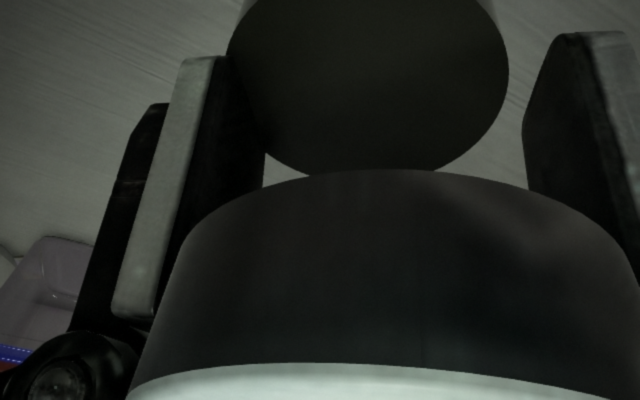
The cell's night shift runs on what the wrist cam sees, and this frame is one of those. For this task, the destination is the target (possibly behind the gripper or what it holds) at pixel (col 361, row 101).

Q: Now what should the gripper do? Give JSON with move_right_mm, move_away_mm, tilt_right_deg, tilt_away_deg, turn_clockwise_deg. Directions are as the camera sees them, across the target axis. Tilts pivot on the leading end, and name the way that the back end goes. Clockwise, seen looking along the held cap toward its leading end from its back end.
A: {"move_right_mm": -3.6, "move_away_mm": 3.1, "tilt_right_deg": 1, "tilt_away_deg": 4, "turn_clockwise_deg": 0}
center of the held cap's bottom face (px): (386, 311)
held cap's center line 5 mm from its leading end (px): (386, 363)
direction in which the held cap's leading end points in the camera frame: [0.10, -0.78, 0.62]
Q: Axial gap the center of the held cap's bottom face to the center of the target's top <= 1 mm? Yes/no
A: no
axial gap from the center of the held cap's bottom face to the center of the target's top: 33 mm
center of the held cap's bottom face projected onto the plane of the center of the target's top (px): (386, 84)
